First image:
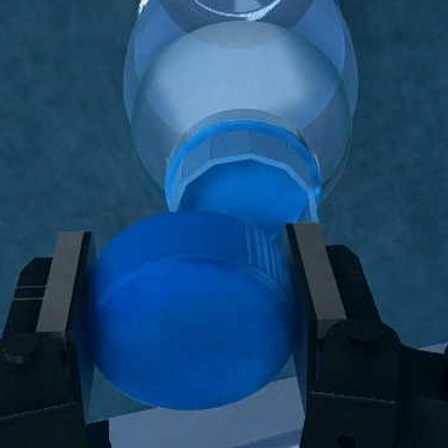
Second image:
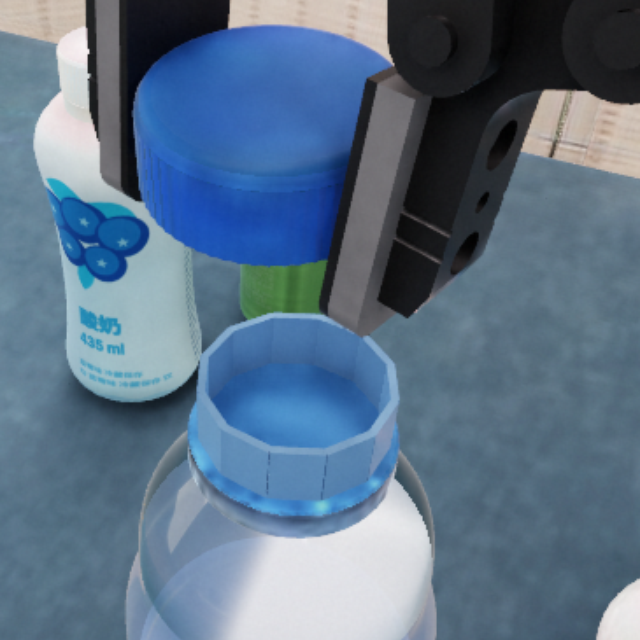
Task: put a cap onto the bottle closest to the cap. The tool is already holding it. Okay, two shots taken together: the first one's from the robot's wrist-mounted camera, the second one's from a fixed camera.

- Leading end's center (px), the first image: (190, 289)
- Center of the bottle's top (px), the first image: (243, 218)
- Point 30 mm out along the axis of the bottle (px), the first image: (247, 298)
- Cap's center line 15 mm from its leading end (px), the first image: (193, 342)
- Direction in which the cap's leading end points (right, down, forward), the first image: [-0.04, -0.58, 0.81]
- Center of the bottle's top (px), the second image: (297, 377)
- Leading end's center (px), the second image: (270, 177)
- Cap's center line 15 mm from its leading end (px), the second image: (273, 91)
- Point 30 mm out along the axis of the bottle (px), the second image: (310, 232)
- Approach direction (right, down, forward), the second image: [0.00, 0.74, 0.67]
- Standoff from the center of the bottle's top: 33 mm
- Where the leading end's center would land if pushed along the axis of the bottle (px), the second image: (262, 334)
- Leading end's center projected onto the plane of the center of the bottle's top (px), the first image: (194, 203)

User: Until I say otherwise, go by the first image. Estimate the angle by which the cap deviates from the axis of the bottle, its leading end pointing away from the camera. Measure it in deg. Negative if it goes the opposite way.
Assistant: -5

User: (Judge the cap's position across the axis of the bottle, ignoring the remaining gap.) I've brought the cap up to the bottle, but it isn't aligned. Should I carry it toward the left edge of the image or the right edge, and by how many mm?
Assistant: The right edge, 11 mm

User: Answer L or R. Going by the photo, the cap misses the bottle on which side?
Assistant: L

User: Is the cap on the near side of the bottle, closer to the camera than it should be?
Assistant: Yes

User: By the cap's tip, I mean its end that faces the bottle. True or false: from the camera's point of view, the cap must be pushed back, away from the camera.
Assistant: True

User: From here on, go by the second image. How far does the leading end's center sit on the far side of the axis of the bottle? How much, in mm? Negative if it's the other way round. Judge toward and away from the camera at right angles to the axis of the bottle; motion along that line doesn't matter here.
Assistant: +10
